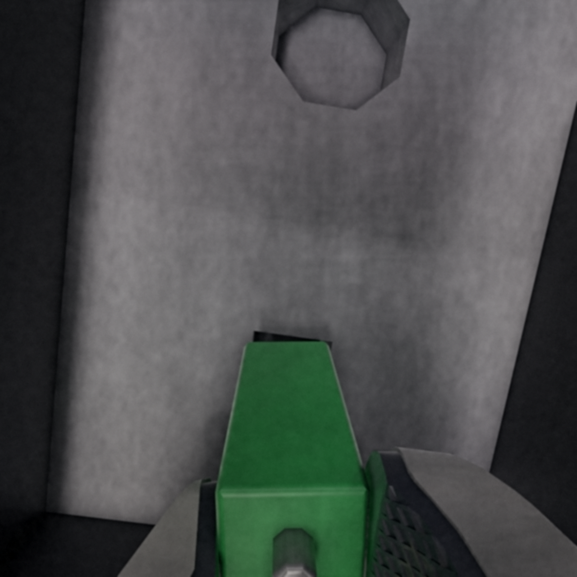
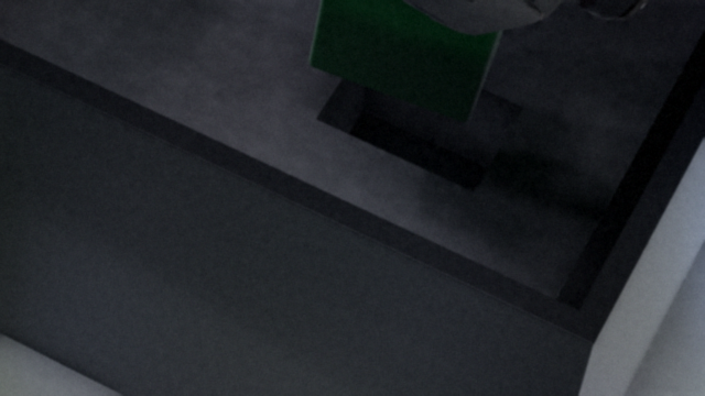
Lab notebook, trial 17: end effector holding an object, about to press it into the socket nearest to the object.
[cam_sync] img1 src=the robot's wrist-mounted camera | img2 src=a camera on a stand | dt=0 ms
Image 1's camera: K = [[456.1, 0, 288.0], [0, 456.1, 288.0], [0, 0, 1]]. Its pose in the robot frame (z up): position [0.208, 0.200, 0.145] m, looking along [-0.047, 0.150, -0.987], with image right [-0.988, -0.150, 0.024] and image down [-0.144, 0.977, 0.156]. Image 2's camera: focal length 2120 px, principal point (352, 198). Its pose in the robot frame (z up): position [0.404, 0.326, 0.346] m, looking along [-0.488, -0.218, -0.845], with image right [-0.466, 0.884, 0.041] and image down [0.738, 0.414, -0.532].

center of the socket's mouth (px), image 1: (284, 393)
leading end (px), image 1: (286, 400)
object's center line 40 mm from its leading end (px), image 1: (290, 530)
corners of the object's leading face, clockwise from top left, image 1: (244, 340), (328, 339), (325, 455), (247, 456)
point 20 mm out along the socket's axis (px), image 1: (285, 427)
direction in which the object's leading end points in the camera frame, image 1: [-0.02, -0.25, 0.97]
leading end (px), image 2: (403, 56)
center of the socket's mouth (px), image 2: (420, 113)
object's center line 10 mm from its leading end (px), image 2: (411, 24)
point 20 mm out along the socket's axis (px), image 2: (428, 48)
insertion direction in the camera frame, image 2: [-0.04, 0.53, 0.85]
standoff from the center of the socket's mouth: 15 mm
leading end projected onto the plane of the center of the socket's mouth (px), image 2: (398, 104)
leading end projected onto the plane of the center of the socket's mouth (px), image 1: (285, 377)

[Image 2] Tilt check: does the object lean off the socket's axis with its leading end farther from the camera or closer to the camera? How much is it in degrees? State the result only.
farther, 1°

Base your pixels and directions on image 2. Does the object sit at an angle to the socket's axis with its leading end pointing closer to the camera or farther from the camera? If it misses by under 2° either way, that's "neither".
neither

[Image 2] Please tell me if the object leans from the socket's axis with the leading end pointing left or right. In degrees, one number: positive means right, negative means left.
-5

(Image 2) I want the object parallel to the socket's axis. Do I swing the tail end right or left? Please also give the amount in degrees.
left, 5°

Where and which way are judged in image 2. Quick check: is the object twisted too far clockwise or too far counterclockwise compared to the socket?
counterclockwise

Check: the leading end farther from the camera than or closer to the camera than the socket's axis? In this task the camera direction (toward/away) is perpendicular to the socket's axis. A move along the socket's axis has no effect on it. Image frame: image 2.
farther

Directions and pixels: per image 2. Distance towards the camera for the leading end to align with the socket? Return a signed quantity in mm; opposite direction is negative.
1

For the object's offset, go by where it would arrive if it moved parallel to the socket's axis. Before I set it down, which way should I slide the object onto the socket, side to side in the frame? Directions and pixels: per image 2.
Right

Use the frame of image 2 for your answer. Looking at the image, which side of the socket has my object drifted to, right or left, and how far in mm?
Left, 4 mm

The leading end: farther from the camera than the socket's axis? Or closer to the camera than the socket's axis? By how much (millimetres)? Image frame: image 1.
closer, 4 mm

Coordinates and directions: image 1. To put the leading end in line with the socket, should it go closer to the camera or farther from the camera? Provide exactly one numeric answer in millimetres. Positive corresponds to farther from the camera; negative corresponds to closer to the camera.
4
